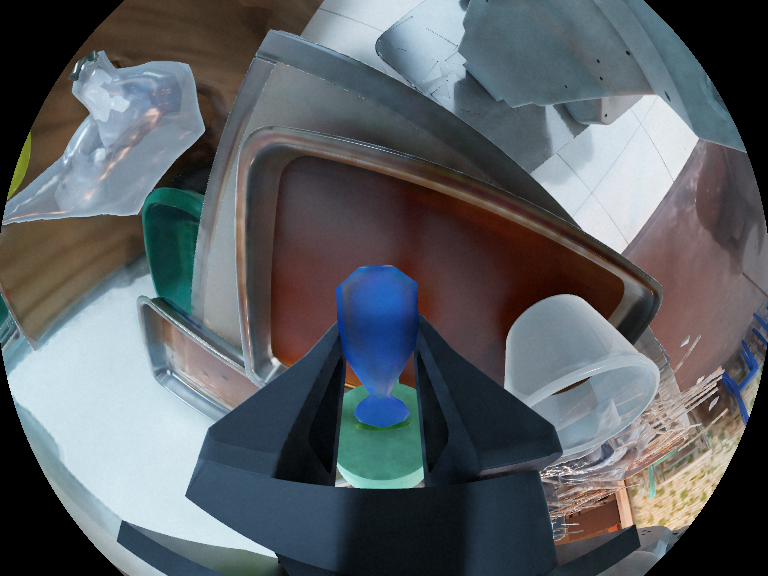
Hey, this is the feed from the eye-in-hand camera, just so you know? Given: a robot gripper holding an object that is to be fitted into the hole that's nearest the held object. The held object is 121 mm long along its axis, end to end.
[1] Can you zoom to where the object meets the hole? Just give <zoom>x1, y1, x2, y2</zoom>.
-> <zoom>250, 230, 490, 470</zoom>
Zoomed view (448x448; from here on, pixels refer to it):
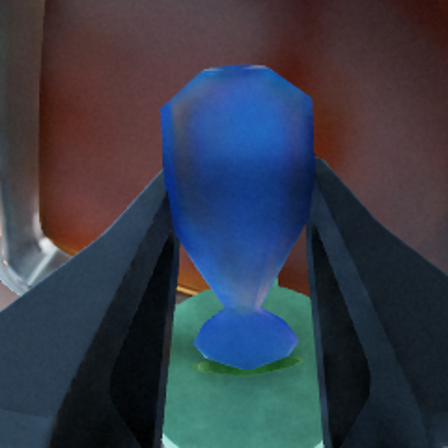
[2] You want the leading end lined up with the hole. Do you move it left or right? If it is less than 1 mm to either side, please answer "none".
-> none
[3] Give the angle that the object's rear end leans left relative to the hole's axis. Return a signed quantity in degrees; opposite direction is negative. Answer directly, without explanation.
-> -1
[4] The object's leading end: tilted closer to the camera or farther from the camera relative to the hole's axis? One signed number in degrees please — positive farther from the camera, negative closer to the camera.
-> +6
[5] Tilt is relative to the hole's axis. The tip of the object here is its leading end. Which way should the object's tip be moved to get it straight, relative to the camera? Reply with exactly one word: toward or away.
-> toward
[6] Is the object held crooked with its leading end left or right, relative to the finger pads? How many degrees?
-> Right, 1°
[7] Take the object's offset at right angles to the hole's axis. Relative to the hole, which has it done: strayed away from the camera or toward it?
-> toward
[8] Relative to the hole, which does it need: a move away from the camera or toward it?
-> away
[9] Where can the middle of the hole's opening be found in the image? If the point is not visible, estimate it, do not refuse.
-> (247, 365)
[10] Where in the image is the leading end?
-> (247, 365)
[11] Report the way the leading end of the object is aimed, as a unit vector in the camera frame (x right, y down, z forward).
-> [0.01, 0.79, 0.62]
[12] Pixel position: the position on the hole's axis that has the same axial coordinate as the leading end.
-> (246, 356)
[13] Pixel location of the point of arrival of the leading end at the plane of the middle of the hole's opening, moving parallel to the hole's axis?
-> (248, 374)
